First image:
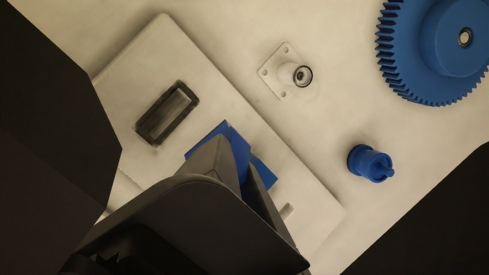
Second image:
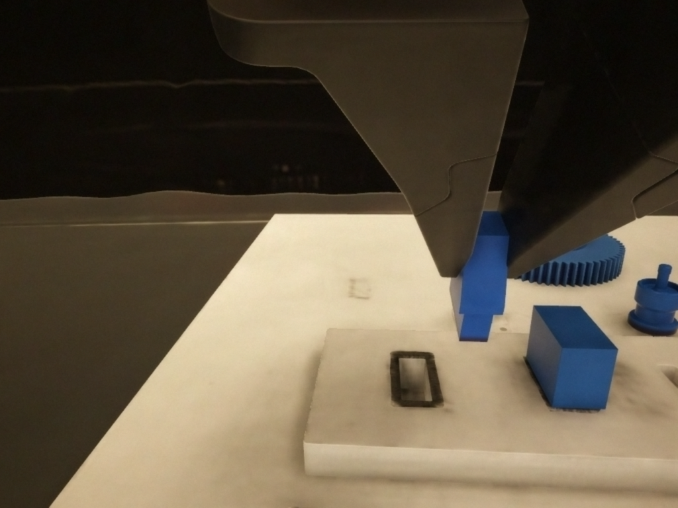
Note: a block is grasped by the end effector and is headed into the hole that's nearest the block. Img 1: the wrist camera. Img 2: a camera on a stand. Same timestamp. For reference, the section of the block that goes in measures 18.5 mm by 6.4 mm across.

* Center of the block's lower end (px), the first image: [210, 143]
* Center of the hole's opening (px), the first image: [167, 113]
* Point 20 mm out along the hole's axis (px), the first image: [184, 125]
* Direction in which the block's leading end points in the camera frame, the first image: [-0.21, -0.43, 0.88]
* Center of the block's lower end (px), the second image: [467, 313]
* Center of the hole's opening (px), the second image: [414, 376]
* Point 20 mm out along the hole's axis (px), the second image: [417, 306]
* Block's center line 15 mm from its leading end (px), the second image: [476, 265]
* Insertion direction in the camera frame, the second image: [0.02, 0.94, 0.35]
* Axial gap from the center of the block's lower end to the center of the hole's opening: 17 mm
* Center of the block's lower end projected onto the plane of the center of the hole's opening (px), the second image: [462, 373]
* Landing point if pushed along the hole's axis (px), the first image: [194, 132]
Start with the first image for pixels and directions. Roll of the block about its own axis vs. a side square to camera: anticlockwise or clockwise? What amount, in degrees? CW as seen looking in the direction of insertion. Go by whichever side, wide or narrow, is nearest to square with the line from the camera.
24° anticlockwise
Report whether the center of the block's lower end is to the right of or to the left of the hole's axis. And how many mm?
10 mm right
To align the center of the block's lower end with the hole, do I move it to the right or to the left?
Left
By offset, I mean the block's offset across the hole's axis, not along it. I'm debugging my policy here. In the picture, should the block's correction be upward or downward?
Upward
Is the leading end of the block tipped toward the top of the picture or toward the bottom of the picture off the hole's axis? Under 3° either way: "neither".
Up
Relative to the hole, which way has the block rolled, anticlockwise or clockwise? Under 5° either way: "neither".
neither
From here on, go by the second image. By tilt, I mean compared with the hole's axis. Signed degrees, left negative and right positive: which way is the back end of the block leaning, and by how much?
+3°
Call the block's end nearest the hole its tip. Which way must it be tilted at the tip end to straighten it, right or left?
right
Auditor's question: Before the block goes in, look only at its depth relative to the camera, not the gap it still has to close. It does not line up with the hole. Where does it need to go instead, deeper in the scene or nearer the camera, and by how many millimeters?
Nearer the camera, 4 mm
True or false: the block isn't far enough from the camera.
False
